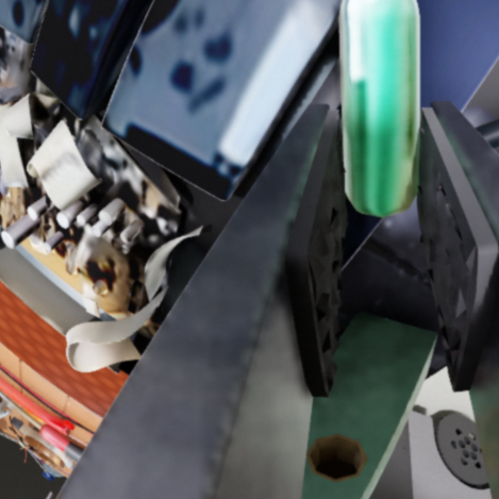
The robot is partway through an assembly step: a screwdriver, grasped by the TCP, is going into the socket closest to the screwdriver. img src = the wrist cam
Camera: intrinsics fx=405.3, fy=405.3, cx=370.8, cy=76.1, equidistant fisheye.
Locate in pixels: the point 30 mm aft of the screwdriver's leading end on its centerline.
[379, 49]
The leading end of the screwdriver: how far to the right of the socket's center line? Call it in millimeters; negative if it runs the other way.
+5.9
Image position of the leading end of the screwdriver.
[382, 201]
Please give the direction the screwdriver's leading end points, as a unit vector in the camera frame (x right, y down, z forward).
[0.02, 0.96, 0.27]
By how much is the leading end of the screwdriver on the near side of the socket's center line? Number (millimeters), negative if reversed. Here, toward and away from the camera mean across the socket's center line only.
0.0
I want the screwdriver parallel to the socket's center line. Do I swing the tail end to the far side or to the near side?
Far side
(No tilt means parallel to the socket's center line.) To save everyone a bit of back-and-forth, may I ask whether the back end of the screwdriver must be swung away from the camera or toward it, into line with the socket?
Away
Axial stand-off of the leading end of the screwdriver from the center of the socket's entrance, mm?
112.5 mm
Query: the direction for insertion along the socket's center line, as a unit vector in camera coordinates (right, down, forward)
[-0.07, 0.98, 0.19]
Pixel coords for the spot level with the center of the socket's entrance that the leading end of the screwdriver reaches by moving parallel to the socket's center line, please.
[353, 458]
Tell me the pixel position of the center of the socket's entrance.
[336, 457]
